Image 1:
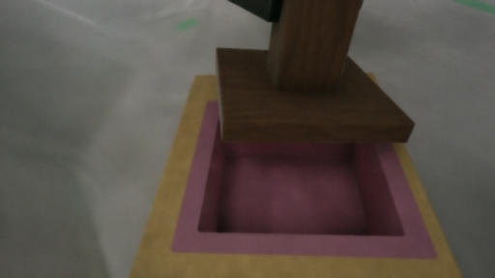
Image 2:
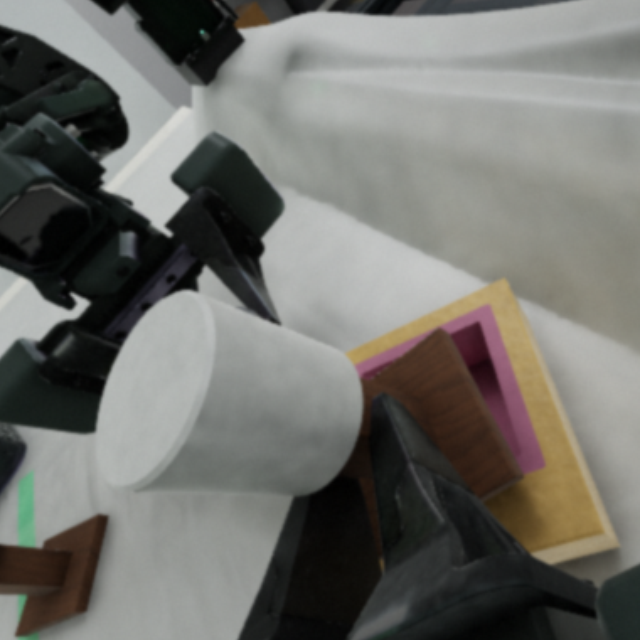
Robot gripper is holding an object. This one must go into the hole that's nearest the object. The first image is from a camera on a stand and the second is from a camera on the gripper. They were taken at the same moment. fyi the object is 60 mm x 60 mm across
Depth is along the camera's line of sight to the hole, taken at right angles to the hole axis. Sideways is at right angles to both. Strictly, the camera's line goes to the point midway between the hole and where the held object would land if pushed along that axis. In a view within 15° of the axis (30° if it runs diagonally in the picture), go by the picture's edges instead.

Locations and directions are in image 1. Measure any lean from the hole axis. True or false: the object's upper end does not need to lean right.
true
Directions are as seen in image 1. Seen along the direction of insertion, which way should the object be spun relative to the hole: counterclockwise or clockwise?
It should be spun clockwise.
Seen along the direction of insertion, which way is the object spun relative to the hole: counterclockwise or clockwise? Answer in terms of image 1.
It's spun counterclockwise.
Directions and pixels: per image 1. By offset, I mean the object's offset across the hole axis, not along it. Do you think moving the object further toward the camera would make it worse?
No
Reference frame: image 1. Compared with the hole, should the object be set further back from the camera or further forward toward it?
Further forward
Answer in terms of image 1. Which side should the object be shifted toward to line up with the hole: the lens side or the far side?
the lens side
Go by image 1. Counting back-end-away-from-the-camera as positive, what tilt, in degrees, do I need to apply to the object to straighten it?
-9 degrees
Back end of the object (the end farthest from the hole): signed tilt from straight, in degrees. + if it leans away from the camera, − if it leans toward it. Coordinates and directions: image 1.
9°
